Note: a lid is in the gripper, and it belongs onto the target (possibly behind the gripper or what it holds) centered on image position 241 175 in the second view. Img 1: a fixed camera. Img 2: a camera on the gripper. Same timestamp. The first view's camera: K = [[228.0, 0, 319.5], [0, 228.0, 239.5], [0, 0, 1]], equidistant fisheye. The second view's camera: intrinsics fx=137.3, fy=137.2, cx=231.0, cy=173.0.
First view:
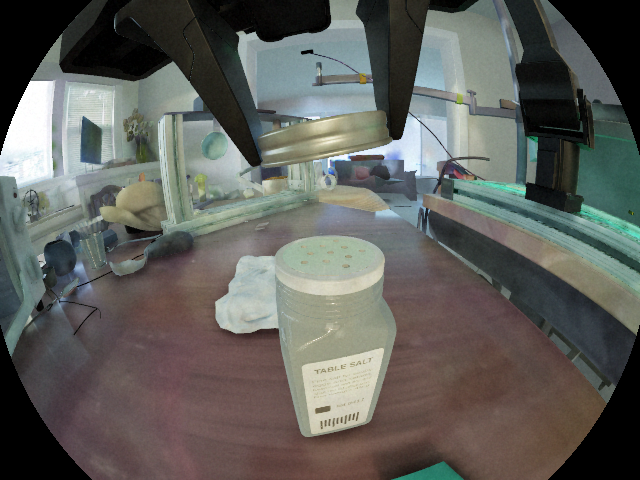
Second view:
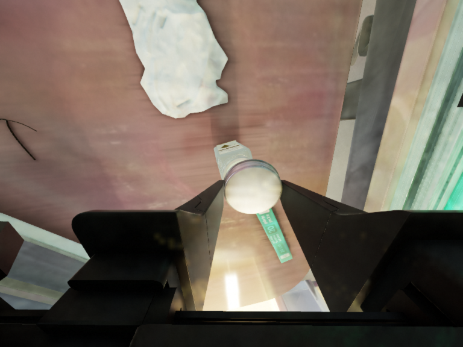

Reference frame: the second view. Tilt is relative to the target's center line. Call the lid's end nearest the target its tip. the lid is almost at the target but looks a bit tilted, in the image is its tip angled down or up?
its tip is angled up.

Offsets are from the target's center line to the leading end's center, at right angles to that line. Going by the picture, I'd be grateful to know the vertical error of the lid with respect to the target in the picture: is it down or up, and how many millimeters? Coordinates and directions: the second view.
Up, 5.0 mm

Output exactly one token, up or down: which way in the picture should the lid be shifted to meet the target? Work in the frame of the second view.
down

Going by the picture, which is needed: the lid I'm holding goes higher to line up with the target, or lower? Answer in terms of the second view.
lower

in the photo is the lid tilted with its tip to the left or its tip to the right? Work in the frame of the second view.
right

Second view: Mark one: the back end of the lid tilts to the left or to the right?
left
